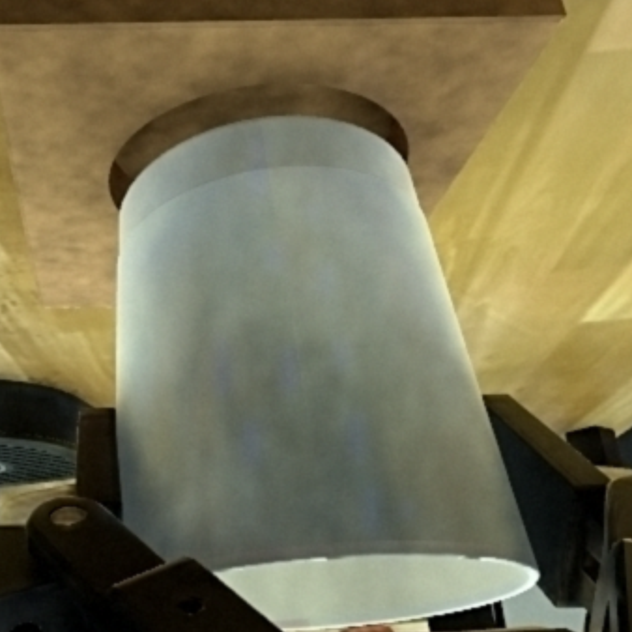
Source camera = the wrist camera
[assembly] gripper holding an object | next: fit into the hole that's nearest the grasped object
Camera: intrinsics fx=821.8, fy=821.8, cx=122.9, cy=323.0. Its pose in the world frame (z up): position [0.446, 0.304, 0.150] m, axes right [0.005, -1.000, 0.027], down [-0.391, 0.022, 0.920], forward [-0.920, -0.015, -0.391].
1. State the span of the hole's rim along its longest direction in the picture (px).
302 px

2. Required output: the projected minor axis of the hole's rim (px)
161 px

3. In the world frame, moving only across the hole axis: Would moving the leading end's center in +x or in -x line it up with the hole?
-x

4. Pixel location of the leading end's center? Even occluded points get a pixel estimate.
[261, 211]

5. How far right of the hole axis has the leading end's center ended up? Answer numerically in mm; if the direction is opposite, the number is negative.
0.6

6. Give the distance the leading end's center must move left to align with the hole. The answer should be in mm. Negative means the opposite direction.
0.6

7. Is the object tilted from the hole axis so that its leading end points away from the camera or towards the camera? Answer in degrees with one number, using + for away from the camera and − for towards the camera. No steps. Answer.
5.0

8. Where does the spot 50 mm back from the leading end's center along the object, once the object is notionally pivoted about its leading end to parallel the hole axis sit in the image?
[284, 428]

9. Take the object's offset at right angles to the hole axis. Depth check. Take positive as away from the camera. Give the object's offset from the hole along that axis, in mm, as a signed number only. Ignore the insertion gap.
-4.4

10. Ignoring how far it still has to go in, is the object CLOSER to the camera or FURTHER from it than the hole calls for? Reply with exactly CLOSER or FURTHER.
CLOSER

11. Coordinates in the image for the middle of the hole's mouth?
[255, 179]

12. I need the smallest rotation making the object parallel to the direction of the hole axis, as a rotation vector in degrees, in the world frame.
[-1, -5, 0]

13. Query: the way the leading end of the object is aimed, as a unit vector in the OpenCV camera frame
[-0.04, -0.88, 0.47]

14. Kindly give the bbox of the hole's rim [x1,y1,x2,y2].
[108, 83, 408, 249]

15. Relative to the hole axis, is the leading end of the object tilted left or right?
left

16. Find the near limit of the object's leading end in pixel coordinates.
[251, 114]

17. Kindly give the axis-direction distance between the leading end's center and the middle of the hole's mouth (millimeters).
11.1 mm

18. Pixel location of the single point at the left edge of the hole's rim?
[112, 199]
